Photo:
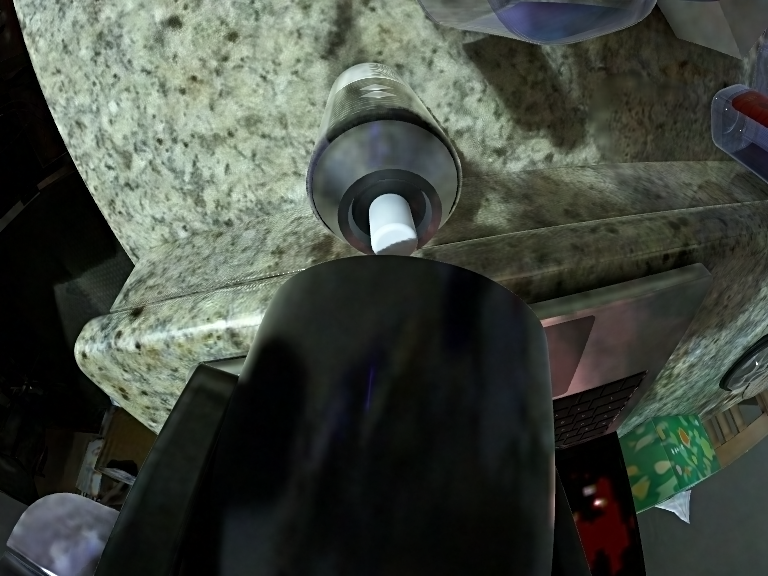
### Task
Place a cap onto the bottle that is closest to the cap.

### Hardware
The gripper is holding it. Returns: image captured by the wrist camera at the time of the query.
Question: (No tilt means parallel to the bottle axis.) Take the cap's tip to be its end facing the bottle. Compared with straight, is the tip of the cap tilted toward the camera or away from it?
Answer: The tip is tilted 4° toward the camera.
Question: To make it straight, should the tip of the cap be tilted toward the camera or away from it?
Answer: The tip should be tilted 4° away from the camera.
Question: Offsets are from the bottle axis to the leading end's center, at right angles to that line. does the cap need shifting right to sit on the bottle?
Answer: yes
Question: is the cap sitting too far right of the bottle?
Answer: no
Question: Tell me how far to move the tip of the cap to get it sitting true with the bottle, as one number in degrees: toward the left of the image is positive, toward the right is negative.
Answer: 14°
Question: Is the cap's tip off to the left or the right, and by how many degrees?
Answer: The right, 14°
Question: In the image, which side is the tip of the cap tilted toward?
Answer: Right
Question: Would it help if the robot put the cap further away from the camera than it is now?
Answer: Yes
